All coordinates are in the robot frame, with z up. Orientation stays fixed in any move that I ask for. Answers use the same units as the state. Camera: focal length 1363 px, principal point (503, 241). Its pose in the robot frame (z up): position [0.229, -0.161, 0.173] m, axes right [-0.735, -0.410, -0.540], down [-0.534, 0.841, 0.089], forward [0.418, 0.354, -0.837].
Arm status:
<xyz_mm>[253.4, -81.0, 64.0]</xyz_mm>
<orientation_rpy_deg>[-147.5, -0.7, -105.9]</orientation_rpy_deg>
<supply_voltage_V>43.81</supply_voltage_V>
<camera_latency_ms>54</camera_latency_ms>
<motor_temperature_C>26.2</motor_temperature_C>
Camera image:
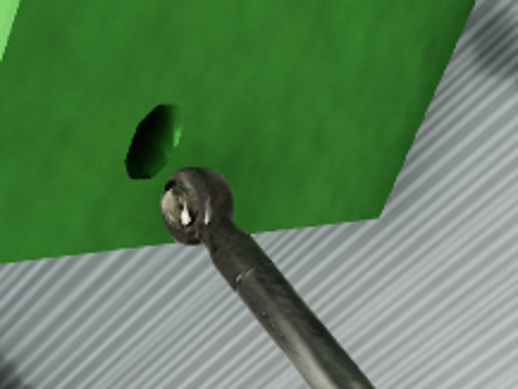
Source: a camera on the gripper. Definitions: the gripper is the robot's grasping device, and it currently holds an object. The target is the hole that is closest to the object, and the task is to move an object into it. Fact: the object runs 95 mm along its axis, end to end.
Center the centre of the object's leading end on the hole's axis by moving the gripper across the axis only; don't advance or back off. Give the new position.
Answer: [253.4, -82.7, 63.0]
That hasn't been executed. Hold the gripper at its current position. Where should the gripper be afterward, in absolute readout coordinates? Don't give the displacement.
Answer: [253.4, -81.0, 64.0]
